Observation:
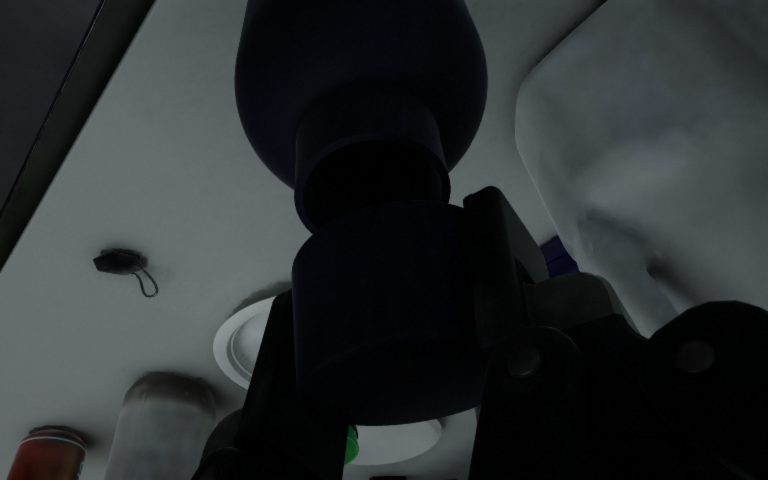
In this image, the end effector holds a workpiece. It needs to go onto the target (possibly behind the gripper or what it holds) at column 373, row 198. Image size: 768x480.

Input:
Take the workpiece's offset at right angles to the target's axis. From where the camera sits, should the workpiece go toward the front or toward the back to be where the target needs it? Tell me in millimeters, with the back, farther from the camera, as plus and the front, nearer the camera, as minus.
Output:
+0.6 mm
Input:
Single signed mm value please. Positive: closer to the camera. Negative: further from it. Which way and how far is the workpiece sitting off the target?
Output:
0.6
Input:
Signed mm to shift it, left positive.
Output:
3.1 mm
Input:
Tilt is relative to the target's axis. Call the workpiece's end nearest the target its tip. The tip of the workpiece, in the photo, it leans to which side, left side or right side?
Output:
left
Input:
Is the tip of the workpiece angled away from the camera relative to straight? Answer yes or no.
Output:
no
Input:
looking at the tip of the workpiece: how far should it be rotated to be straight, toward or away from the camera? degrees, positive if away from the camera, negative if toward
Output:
+9°
